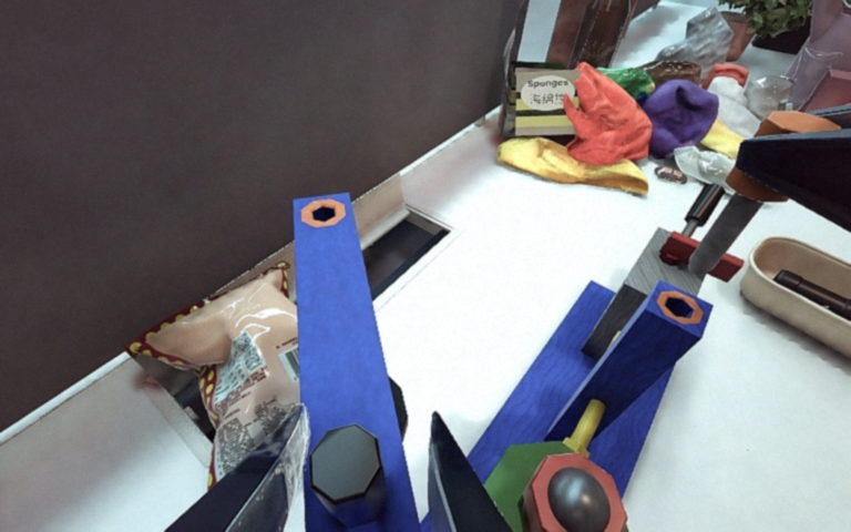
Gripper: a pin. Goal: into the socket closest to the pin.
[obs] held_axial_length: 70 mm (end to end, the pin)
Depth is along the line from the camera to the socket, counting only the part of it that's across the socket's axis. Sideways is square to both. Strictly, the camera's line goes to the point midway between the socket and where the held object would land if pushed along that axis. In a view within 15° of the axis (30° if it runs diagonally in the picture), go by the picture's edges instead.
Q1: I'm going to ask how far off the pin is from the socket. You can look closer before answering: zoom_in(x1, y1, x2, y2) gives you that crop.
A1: zoom_in(640, 220, 790, 370)
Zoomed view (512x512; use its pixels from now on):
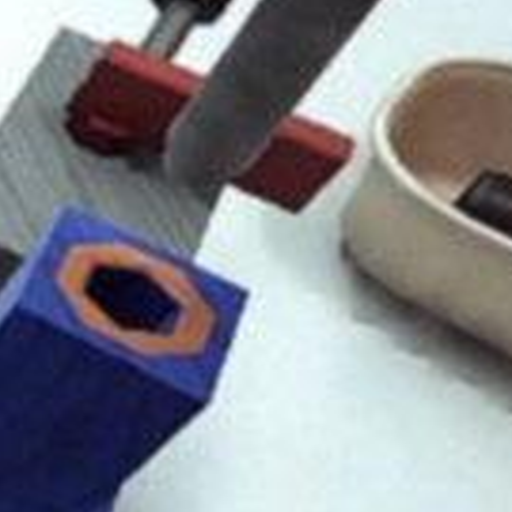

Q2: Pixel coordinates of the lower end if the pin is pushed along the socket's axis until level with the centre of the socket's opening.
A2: (108,269)

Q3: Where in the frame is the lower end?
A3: (189,173)

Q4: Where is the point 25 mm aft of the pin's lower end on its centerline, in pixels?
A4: (295,30)

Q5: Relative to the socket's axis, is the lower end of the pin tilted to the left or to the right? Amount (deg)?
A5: right, 3°

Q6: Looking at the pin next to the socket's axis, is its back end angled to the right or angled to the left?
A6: left

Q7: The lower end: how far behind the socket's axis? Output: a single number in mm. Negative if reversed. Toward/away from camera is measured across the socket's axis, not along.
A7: 2

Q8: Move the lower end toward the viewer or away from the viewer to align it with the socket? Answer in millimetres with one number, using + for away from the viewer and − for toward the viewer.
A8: -2

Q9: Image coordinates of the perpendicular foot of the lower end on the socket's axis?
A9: (218,201)

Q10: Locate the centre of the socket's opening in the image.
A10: (134,296)

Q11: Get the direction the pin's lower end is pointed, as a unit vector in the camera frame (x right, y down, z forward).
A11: [0.00, 0.72, 0.70]

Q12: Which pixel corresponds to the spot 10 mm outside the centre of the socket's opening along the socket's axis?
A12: (172,253)
